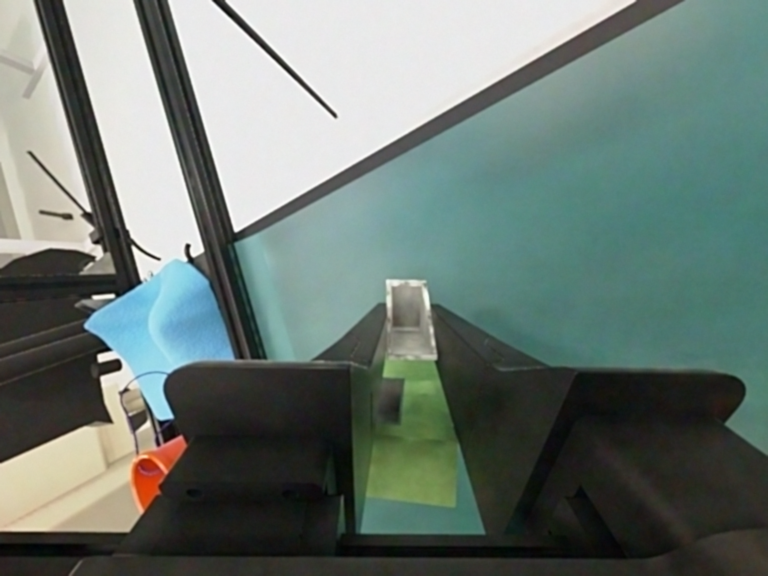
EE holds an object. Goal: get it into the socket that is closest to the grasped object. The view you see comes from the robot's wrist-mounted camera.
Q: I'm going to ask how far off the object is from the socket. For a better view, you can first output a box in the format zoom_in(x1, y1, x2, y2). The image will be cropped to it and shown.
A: zoom_in(280, 240, 500, 460)
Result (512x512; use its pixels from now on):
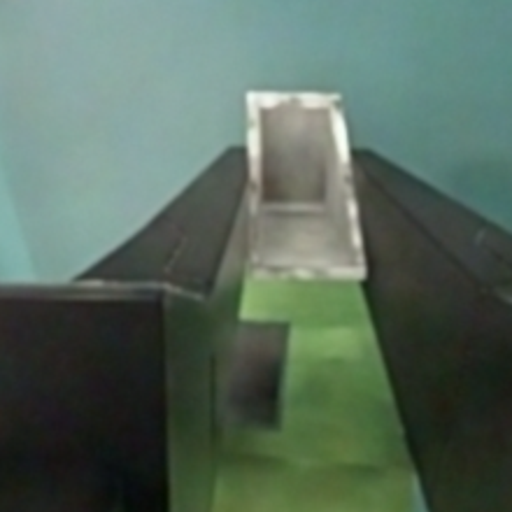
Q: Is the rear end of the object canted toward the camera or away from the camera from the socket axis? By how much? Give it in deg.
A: Toward, 1 degree
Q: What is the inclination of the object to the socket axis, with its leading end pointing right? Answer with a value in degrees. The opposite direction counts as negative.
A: 0
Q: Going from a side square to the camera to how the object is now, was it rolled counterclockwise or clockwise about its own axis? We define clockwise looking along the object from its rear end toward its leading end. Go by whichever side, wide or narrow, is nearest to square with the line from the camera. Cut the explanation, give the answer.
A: Counterclockwise
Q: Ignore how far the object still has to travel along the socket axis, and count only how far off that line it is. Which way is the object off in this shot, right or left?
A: It's off to the right.
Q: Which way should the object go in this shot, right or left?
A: It should go left.
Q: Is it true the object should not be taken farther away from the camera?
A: Yes
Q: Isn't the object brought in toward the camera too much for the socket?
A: No
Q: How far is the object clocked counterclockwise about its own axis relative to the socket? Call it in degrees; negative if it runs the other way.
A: 8
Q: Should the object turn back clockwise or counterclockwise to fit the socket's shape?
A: clockwise
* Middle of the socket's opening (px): (228, 363)
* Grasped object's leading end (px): (297, 247)
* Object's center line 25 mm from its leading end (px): (300, 114)
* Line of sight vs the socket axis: 60 degrees
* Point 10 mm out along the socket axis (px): (228, 310)
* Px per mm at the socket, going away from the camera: 3.0
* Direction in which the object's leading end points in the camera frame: [-0.01, 0.99, 0.13]
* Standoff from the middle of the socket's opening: 20.3 mm
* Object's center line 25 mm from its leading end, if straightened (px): (299, 114)
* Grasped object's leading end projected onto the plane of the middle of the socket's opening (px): (295, 350)
